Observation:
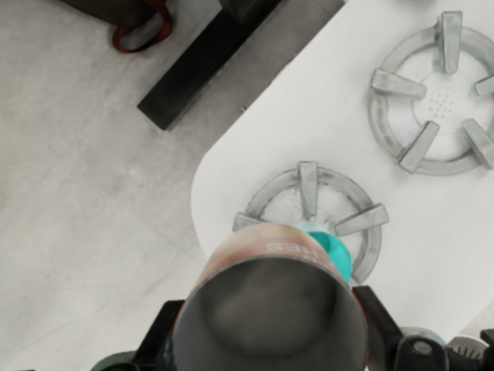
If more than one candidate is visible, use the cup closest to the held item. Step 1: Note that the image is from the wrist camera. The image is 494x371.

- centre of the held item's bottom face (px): (269, 288)
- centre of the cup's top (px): (316, 267)
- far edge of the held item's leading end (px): (275, 349)
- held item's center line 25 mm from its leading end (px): (270, 310)
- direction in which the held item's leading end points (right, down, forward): [-0.08, -0.14, 0.99]
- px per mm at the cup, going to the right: 1.5
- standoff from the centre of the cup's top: 59 mm
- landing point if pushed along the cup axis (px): (274, 256)
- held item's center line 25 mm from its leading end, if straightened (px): (266, 309)
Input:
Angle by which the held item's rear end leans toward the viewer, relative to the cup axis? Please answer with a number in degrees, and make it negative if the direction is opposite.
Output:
-1
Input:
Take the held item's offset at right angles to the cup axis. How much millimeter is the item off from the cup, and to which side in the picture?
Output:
27 mm to the left
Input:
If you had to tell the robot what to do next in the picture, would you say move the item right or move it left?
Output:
I'd say move it right.
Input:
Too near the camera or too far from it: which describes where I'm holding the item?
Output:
Too near the camera.
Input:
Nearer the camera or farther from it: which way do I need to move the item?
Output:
Farther from it.
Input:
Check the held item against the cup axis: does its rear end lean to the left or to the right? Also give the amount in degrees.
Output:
4° right
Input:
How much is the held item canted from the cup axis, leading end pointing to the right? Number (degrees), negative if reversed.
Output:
-4
